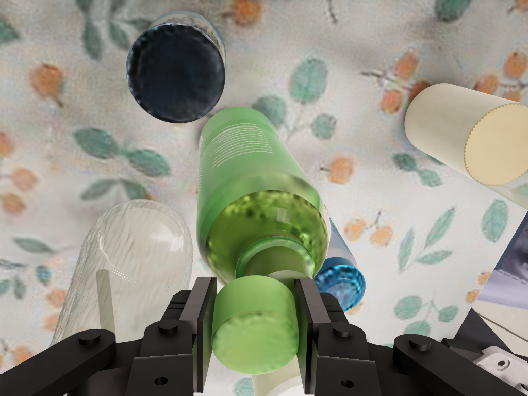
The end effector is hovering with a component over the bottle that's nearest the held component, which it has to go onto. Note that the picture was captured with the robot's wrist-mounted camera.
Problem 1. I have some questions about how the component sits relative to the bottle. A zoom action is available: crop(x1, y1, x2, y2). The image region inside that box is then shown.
crop(140, 146, 390, 396)
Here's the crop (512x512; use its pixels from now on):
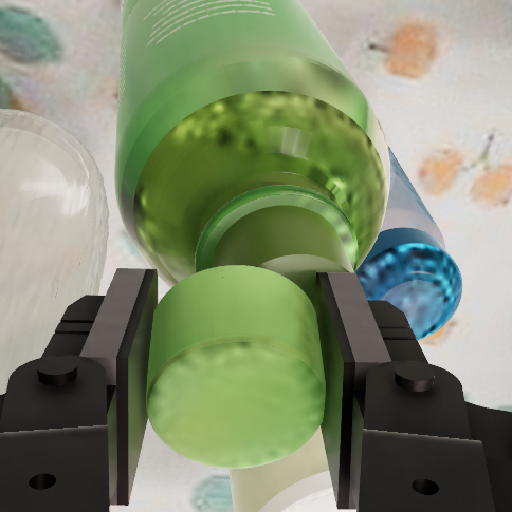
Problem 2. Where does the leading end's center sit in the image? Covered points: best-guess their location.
(234, 330)
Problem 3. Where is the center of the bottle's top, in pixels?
(293, 317)
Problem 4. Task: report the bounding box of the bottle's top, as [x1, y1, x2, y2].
[220, 254, 364, 375]
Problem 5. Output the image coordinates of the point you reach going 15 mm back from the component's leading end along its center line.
(236, 396)
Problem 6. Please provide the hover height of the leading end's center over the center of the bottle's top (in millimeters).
1.8 mm
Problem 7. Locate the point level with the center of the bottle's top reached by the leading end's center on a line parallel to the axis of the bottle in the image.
(233, 324)
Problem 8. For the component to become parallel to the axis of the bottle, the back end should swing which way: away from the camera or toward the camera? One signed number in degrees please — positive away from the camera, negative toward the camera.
-4.0
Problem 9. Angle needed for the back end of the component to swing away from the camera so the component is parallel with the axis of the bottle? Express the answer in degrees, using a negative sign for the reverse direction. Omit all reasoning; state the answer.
-4.0
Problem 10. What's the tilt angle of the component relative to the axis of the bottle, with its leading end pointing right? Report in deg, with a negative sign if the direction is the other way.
5.8
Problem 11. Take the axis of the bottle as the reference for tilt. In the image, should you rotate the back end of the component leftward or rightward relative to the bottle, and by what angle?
Rightward, 5.8°
